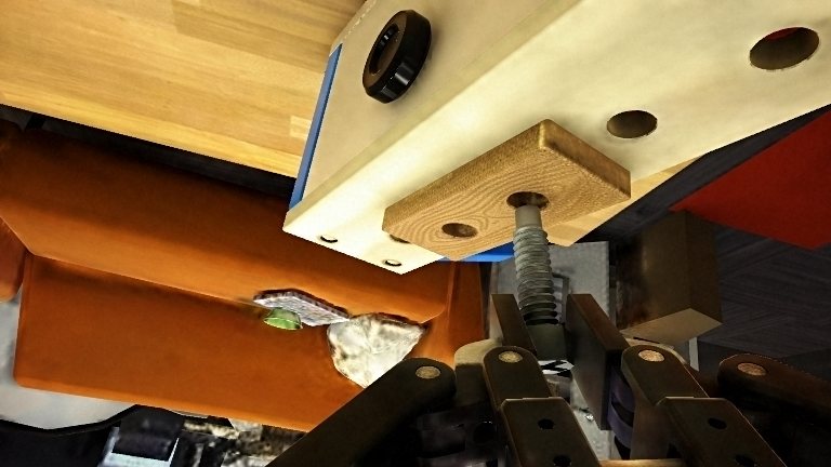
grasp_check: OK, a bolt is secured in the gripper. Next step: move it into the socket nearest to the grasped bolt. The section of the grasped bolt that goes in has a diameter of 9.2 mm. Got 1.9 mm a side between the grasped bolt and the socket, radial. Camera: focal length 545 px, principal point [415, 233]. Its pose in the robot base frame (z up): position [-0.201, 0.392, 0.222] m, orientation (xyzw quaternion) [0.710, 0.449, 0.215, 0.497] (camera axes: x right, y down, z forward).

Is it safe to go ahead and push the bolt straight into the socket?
Not yet. Tilt the bolt's tail end 8° left, pivoting on its leading end. Then guide it straight in.
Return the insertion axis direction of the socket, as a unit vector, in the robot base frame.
[0.00, 0.00, -1.00]
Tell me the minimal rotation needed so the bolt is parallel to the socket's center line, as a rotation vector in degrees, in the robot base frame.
[8, -2, 0]
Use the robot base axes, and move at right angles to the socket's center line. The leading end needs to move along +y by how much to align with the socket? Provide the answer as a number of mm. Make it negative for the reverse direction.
-0.3
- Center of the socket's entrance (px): [527, 202]
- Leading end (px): [527, 210]
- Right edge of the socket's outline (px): [547, 203]
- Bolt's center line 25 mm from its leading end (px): [534, 280]
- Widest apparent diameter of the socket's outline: 40 px
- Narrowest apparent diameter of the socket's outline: 19 px
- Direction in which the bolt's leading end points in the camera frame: [0.00, -0.89, 0.46]
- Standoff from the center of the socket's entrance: 3.7 mm
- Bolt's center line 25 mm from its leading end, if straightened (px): [522, 280]
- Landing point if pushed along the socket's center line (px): [527, 200]
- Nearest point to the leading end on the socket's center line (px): [526, 211]
